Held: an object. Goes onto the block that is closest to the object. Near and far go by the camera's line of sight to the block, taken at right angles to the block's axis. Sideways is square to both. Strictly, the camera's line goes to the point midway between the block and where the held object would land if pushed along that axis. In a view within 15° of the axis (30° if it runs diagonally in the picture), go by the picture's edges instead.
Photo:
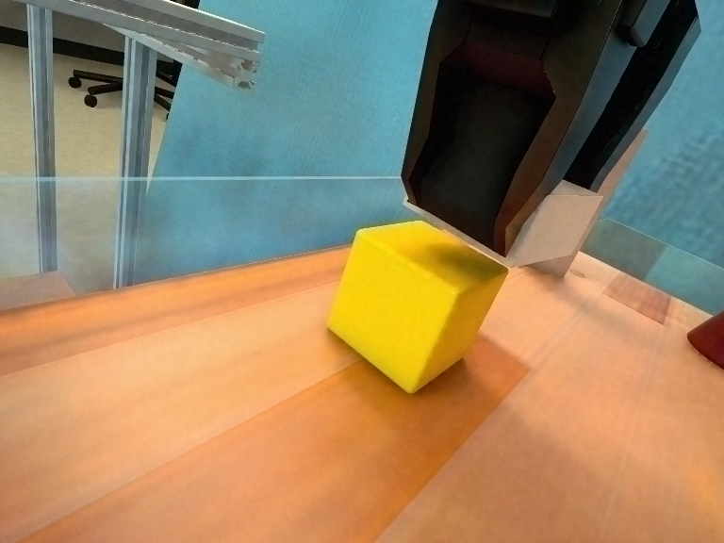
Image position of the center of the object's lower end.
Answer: [487, 230]
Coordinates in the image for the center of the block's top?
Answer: [436, 249]
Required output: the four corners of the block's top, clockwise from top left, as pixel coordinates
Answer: [354, 227], [420, 218], [512, 268], [460, 293]
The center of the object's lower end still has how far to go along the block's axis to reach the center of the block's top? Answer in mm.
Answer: 9.6 mm
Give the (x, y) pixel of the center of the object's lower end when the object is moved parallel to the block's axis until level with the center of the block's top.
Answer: [470, 266]
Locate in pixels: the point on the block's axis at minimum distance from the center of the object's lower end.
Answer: [452, 213]
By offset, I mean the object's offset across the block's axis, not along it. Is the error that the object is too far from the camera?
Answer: No
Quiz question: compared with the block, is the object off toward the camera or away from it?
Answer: Toward it
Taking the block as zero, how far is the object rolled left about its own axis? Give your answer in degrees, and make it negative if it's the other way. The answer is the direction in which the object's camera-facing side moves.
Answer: 8.1
